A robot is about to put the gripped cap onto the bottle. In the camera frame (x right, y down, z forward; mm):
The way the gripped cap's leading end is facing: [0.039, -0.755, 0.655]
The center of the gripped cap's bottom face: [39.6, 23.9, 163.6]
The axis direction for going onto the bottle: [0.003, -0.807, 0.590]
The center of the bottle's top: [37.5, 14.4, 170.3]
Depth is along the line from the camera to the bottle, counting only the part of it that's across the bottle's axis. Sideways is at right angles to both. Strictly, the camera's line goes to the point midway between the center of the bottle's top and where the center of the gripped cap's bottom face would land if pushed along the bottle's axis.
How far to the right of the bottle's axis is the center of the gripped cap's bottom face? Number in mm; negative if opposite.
2.0
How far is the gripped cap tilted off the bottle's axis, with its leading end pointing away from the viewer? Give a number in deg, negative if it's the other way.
5
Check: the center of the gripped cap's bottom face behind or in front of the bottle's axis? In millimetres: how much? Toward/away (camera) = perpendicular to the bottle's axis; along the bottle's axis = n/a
Behind, 0.6 mm
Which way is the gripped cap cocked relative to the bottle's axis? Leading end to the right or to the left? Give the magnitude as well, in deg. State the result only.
Right, 1°
